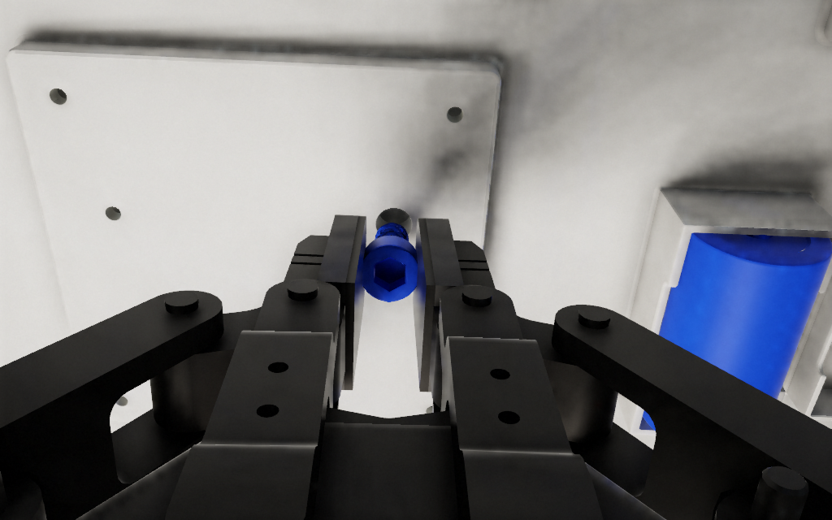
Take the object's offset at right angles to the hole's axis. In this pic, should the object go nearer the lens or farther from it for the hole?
Nearer
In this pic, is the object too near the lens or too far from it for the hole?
Too far
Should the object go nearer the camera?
Yes
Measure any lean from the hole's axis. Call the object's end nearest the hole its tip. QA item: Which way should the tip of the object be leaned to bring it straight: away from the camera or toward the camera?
The tip should be leaned 13° toward the camera.
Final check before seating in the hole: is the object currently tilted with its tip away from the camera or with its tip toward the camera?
It is tilted with its tip 13° away from the camera.
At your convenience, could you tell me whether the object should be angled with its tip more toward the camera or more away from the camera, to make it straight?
Toward
